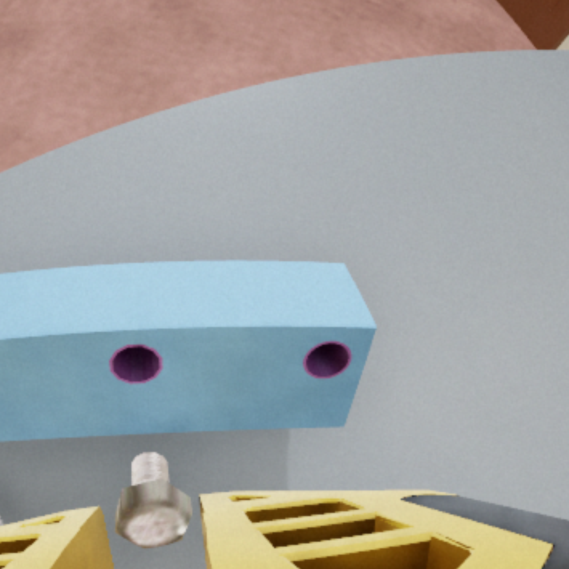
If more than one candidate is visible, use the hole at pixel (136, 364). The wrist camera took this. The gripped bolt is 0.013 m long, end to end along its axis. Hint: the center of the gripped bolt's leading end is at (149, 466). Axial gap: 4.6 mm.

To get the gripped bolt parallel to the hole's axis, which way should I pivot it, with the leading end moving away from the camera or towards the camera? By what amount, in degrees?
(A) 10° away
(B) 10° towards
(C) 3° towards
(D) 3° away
B
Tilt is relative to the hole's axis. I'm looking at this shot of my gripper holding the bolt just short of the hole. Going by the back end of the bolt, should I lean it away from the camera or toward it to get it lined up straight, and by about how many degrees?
Away from the camera, 10°
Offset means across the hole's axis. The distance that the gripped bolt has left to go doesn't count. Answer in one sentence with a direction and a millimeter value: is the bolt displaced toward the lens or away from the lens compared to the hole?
It is displaced 17.8 mm away from the lens.
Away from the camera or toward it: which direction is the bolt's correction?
Toward the camera.
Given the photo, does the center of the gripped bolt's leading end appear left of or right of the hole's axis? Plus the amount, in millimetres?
Right, 1.5 mm
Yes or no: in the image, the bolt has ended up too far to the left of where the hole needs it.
No
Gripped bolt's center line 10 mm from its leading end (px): (152, 511)
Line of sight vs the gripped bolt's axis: 42°
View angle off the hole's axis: 42°
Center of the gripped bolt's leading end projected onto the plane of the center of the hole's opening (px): (148, 444)
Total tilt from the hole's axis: 10°
